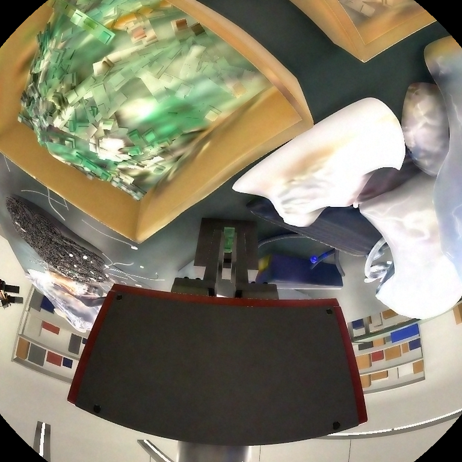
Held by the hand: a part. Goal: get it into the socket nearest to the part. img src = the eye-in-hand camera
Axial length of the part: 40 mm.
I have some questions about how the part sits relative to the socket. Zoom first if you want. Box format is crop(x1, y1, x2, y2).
crop(170, 190, 270, 290)
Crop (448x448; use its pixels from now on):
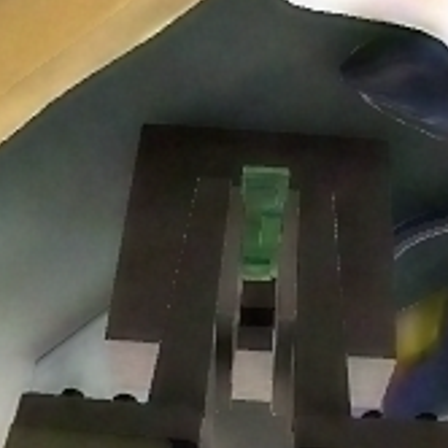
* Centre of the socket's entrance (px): (257, 316)
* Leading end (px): (259, 276)
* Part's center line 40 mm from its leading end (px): (266, 173)
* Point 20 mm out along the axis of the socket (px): (260, 273)
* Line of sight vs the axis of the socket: 29.4 degrees
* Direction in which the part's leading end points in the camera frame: [-0.04, 0.57, 0.82]
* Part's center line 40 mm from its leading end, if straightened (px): (267, 164)
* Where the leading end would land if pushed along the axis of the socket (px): (256, 322)
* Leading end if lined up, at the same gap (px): (260, 270)
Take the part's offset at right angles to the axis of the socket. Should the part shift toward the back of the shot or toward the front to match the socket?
Toward the back
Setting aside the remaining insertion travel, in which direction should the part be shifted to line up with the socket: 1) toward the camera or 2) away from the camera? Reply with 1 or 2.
2
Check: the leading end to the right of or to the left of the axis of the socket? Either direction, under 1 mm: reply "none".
none
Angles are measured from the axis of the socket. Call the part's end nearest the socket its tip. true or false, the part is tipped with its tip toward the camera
false
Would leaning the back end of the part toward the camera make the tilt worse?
Yes
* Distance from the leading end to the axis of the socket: 1.7 mm
